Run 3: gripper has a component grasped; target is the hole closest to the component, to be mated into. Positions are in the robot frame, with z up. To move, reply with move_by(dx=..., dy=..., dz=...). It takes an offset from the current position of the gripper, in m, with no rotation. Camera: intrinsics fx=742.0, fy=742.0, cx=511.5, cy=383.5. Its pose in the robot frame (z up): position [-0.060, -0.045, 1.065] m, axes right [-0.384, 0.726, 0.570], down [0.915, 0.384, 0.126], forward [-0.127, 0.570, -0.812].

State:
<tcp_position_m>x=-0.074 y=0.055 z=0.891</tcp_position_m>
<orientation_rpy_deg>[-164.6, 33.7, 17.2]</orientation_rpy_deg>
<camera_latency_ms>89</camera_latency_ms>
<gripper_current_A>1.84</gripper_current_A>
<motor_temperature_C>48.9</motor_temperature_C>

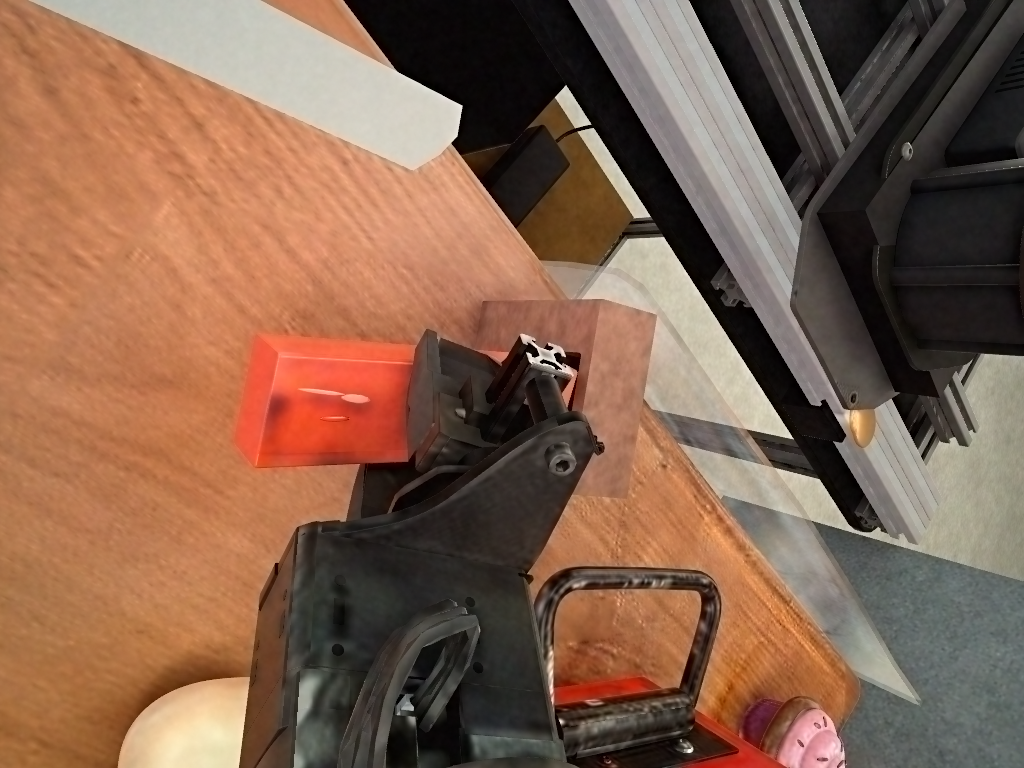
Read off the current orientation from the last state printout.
[-164.6, 33.7, 17.2]
